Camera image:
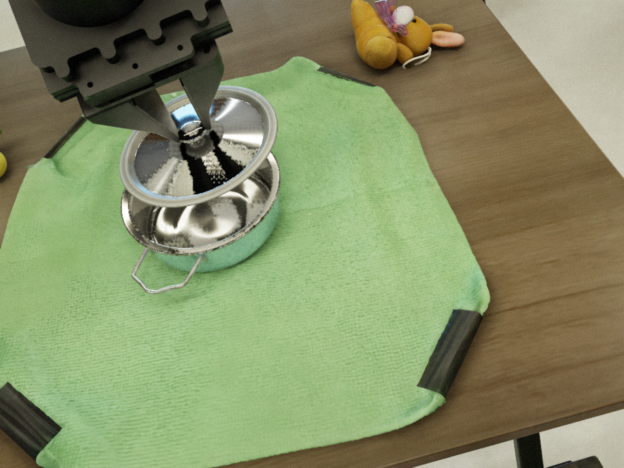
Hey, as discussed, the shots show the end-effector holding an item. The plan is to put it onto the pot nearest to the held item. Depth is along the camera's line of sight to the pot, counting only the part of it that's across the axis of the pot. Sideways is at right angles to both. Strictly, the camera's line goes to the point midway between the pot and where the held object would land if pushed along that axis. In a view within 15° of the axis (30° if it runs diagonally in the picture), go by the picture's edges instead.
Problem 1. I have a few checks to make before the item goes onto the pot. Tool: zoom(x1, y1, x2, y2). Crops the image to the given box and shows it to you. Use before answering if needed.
zoom(40, 60, 340, 360)
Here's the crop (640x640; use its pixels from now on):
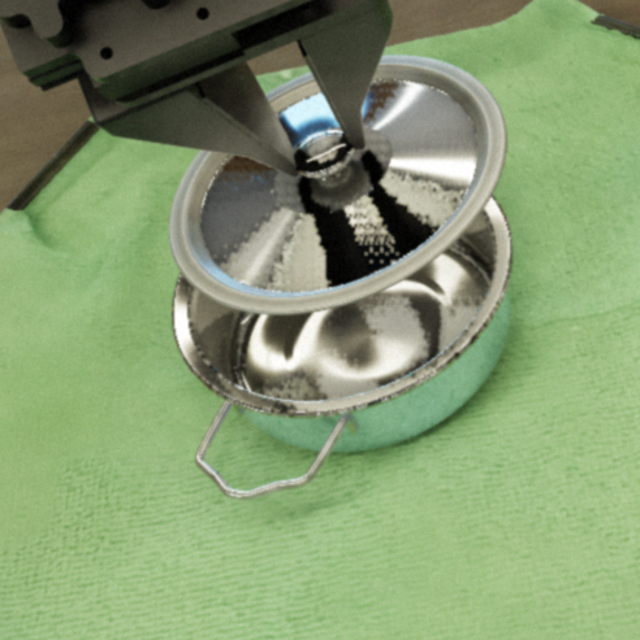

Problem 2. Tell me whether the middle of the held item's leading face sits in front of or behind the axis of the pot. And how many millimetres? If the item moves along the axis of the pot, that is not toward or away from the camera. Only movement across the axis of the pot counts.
behind, 11 mm

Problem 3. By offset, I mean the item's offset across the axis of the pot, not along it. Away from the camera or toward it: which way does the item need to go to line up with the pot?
toward

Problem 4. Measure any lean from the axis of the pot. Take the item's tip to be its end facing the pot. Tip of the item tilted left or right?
Right

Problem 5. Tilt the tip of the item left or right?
Left

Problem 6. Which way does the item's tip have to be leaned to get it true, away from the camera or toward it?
Away

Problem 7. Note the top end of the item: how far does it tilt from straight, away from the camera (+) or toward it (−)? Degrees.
2.2°

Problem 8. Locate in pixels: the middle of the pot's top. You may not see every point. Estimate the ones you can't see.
(340, 270)

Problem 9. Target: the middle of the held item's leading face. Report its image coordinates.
(338, 180)

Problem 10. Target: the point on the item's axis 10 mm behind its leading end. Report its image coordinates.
(324, 154)

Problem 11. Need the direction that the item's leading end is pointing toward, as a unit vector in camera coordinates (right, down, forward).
[0.22, 0.58, 0.78]

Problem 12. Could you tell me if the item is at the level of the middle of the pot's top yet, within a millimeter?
no

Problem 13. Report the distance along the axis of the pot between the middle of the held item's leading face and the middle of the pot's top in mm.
22 mm

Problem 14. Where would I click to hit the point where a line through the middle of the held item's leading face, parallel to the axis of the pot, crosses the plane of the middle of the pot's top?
(360, 233)

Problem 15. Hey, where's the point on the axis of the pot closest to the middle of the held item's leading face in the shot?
(317, 218)
